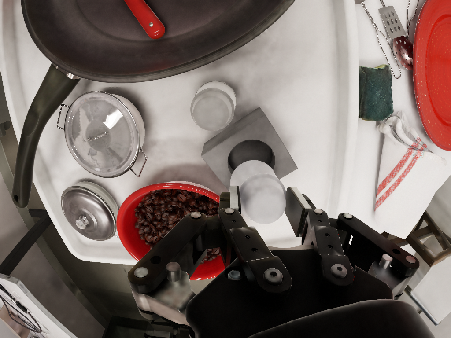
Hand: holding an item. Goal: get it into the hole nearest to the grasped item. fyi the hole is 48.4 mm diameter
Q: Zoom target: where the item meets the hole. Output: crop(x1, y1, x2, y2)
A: crop(170, 120, 330, 280)
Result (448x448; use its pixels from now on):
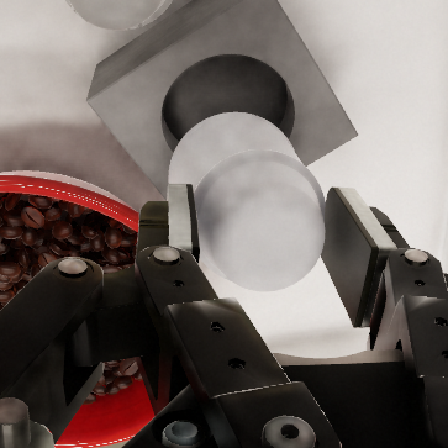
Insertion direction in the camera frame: [0.01, -0.43, 0.90]
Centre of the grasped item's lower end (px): (233, 176)
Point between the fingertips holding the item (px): (257, 217)
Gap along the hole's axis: 14 mm
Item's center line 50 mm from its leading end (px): (258, 219)
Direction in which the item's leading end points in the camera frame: [-0.01, -0.17, 0.99]
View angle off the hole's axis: 24.8 degrees
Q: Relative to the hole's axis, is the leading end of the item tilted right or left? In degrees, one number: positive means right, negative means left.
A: -5.2
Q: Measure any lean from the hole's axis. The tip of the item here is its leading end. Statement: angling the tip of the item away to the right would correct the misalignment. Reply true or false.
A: true
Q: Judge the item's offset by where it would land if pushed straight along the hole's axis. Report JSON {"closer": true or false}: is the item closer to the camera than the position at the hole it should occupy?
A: {"closer": false}
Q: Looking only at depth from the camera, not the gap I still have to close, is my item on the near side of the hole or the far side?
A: It's on the far side.
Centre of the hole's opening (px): (228, 118)
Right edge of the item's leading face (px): (296, 161)
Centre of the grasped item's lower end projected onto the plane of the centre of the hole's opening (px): (230, 158)
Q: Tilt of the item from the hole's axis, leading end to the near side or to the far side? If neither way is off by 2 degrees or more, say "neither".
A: Far side
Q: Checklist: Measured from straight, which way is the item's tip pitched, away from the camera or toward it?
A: The tip is pitched 15.2° away from the camera.
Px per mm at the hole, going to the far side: 2.5
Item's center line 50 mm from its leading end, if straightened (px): (250, 263)
